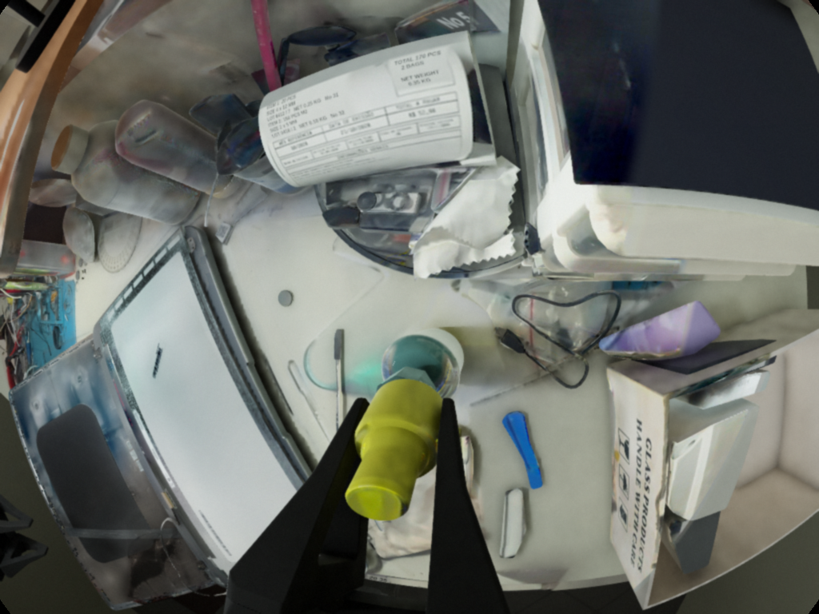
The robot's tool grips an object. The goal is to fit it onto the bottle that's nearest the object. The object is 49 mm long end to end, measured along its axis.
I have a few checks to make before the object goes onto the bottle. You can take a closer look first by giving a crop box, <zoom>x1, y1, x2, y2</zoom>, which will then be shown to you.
<zoom>290, 310, 500, 520</zoom>
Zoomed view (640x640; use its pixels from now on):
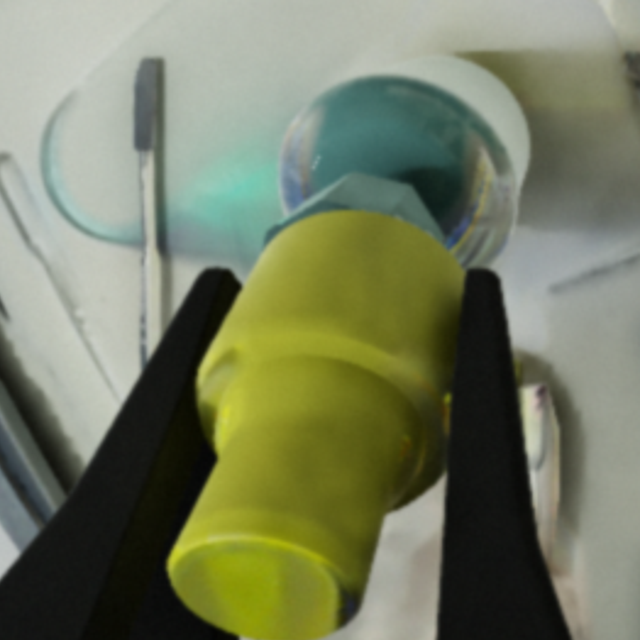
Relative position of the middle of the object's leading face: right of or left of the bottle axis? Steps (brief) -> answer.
Leading end at (364, 308), bottle at (337, 285)
Gap along the axis ≈ 10.2 mm
Pushed straight on, it lands at (379, 286)
Its miss has a component of 41.5 px right
Scale that way ≈ 7.41 px/mm
Offset = 41.5 / 7.41 = 5.6 mm
Final answer: right
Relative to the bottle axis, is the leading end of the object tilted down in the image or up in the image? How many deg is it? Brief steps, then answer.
Leading end at (364, 308)
30 mm back along its center line: (309, 463)
If it were straight, that would be at (307, 397)
The difference has a component of 70.5 px down in the image
At about 9.08 px/mm, that's 70.5 / 9.08 = 7.8 mm
Its back end leans asin(7.8 / 30) = 15° that way, so its leading end points up in the image
Final answer: up, 15°
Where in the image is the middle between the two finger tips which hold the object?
(354, 287)
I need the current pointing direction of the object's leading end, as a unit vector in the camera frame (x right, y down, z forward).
[0.18, -0.26, 0.95]
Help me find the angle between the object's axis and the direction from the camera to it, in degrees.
34°
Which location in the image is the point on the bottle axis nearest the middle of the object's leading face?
(320, 307)
